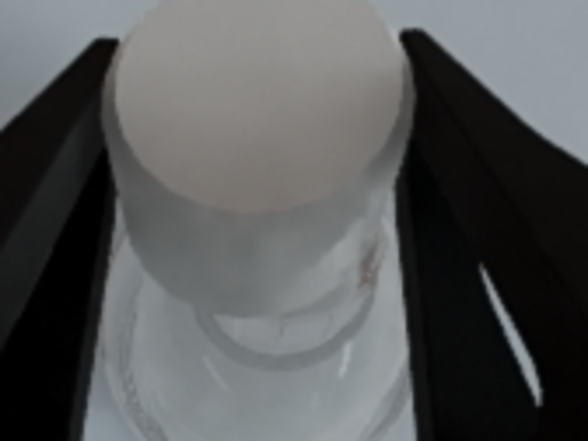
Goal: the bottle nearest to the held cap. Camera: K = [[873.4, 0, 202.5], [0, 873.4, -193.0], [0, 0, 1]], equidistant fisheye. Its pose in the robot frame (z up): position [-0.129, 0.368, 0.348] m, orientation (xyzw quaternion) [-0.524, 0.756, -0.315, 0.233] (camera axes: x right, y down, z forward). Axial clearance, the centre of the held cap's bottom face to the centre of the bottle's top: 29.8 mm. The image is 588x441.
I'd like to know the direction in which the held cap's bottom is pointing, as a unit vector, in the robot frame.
[-0.08, 0.02, -1.00]
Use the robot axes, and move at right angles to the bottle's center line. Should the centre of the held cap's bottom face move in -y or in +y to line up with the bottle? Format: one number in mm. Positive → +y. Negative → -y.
-8.0
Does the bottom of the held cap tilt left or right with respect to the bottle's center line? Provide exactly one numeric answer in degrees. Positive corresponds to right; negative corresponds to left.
+1
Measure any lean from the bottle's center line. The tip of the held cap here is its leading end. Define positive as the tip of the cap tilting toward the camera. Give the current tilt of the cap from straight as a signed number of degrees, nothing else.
5
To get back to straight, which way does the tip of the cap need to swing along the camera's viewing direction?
Away from the camera
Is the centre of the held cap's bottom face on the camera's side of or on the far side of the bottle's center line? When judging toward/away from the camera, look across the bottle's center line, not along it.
Camera's side
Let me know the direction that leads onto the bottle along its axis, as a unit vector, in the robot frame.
[0.00, 0.00, -1.00]
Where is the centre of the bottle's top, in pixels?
[293, 236]
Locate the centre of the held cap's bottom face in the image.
[254, 191]
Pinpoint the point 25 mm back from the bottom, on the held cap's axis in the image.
[258, 98]
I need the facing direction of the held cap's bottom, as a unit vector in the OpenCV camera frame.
[0.03, 0.77, 0.63]
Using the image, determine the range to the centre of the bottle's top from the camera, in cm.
15.3 cm
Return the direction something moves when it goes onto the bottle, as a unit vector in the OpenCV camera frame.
[0.02, 0.72, 0.69]
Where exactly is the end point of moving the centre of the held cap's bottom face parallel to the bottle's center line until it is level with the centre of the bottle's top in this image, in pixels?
[249, 252]
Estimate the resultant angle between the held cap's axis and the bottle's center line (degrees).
5°
